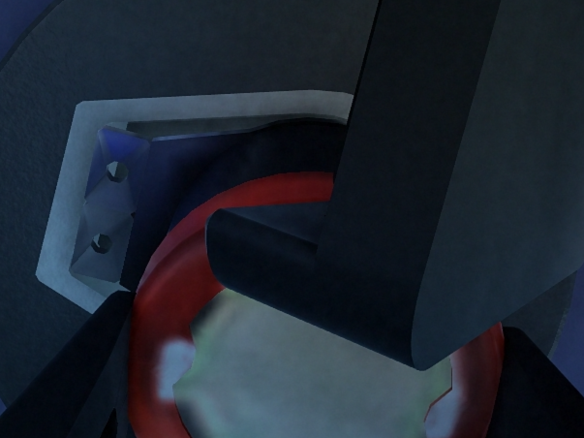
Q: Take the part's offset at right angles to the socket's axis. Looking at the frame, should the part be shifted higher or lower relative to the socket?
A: Lower

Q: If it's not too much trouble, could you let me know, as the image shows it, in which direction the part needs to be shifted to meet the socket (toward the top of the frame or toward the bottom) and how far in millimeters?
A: Toward the bottom of the frame, 3 mm

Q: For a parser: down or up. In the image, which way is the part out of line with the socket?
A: up

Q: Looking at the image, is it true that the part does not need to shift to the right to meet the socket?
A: Yes

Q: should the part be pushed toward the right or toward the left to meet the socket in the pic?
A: toward the left

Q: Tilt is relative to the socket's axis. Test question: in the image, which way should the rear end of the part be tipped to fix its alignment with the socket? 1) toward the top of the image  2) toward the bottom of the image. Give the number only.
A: 1

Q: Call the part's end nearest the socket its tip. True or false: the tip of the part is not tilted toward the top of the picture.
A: False
